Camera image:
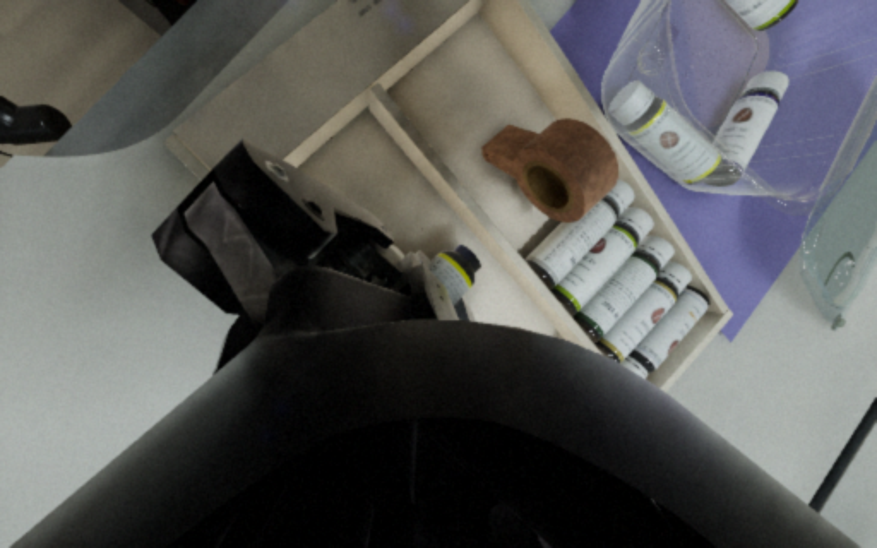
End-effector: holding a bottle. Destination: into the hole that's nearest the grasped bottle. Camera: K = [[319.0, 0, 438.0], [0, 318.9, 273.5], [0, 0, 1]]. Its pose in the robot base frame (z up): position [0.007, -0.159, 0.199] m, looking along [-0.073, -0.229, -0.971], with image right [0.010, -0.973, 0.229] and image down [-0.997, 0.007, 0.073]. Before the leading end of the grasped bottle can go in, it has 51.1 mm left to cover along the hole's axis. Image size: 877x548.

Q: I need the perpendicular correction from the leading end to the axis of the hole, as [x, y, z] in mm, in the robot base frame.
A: [1.5, 1.3, 9.1]
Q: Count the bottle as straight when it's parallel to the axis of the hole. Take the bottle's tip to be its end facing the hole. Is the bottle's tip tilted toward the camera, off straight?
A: No.
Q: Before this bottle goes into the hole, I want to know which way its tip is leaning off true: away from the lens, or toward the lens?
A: Away from the lens
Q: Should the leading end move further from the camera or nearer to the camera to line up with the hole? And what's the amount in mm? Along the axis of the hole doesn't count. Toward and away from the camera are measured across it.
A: nearer, 9.3 mm
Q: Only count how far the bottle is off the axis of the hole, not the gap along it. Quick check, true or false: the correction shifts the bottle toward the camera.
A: True
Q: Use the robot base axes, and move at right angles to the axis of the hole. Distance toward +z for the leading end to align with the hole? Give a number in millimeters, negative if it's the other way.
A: 9.1
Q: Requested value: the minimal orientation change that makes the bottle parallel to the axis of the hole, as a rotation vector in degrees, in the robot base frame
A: [-4, -4, 0]
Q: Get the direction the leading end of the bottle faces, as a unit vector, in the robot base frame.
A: [0.66, -0.75, -0.10]
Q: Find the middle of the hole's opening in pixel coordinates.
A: [546, 187]
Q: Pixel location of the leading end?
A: [469, 256]
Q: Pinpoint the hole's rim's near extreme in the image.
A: [558, 177]
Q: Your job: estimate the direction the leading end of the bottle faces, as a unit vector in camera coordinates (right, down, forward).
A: [0.71, -0.67, 0.22]
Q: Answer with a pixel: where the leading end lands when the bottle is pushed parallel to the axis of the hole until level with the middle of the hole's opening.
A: [539, 193]
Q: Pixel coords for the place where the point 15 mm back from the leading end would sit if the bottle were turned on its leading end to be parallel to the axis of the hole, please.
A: [448, 275]
